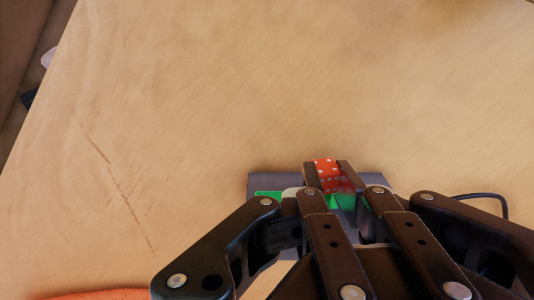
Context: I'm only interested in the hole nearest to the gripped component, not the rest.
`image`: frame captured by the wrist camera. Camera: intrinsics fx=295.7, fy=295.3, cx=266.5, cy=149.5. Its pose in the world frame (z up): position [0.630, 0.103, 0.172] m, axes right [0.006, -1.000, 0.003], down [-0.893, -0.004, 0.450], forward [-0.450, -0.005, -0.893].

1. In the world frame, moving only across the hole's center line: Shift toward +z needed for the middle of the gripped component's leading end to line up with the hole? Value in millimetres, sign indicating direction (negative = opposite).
3.2
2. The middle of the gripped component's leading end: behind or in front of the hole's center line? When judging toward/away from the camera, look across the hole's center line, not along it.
Behind
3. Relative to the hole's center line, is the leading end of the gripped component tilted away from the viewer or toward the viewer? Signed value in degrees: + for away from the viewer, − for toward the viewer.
8.4
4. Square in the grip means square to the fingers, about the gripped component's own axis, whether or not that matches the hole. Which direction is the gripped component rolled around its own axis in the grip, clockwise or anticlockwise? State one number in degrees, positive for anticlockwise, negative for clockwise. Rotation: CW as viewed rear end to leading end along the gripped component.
11.3
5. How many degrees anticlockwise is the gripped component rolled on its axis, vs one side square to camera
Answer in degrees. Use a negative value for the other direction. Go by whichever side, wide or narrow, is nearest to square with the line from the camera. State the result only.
25.8
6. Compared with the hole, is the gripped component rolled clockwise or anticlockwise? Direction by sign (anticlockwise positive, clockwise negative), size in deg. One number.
12.0
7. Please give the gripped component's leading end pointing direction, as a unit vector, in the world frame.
[-0.99, -0.02, -0.15]
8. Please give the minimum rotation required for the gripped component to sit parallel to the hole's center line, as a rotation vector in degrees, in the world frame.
[0, 8, -1]
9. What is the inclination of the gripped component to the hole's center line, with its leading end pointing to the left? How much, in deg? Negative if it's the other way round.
0.7
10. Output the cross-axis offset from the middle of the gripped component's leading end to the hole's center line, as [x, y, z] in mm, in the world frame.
[0.0, 0.7, 3.2]
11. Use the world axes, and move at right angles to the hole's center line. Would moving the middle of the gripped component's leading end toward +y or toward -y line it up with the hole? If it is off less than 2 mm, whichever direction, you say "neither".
neither
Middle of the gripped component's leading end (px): (322, 186)
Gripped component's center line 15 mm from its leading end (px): (324, 166)
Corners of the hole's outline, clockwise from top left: (305, 191), (331, 191), (337, 208), (309, 208)
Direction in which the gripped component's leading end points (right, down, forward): [0.02, 0.82, 0.58]
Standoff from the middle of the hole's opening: 7.2 mm
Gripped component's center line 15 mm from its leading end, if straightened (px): (324, 163)
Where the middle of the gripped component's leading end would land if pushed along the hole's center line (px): (321, 196)
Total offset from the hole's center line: 3.3 mm
